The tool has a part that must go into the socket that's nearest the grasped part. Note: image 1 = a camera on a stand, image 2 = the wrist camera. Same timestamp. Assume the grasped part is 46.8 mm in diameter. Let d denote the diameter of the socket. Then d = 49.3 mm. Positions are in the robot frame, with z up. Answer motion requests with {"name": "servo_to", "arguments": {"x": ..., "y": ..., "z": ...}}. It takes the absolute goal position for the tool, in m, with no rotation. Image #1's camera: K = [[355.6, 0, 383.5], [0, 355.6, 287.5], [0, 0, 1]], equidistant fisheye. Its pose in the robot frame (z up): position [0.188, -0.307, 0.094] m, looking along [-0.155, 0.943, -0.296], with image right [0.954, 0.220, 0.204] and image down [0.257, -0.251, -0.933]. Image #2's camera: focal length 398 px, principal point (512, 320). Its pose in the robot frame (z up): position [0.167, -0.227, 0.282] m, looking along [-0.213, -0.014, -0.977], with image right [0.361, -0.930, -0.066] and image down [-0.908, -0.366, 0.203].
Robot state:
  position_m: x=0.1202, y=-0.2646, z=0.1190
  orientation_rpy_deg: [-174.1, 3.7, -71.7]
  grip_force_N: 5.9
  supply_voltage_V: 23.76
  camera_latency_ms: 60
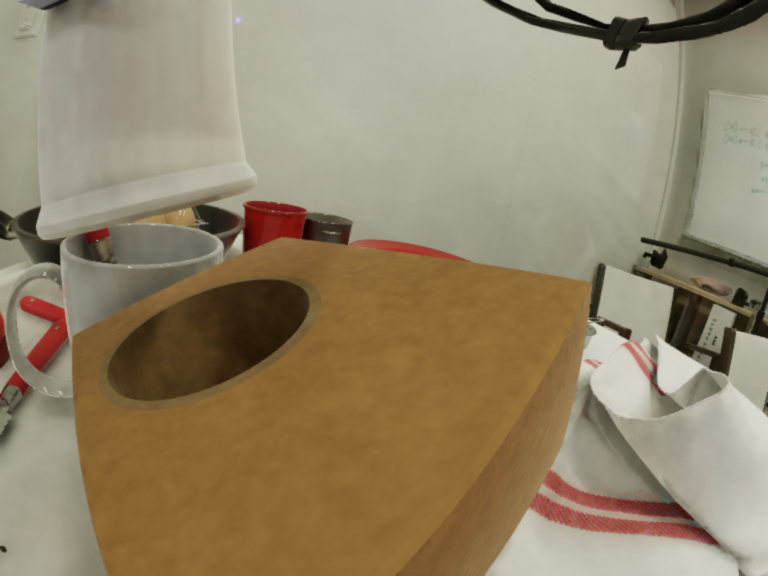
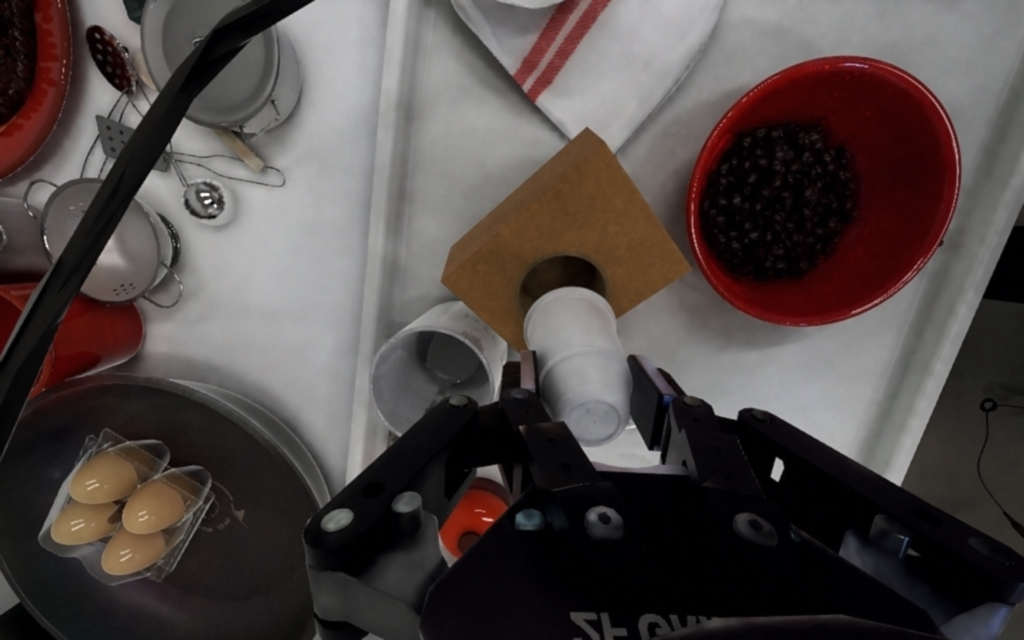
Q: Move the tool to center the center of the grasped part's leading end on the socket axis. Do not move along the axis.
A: {"name": "servo_to", "arguments": {"x": 0.1228, "y": -0.2632, "z": 0.1202}}

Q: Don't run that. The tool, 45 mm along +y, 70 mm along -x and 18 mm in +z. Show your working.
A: Now at x=0.1202, y=-0.2646, z=0.1190
Move by x=-0.0700, y=0.0450, z=0.0180
x: 0.1202 - 0.0700 = 0.0502
y: -0.2646 + 0.0450 = -0.2196
z: 0.1190 + 0.0180 = 0.1370
So: {"name": "servo_to", "arguments": {"x": 0.0502, "y": -0.2196, "z": 0.1370}}
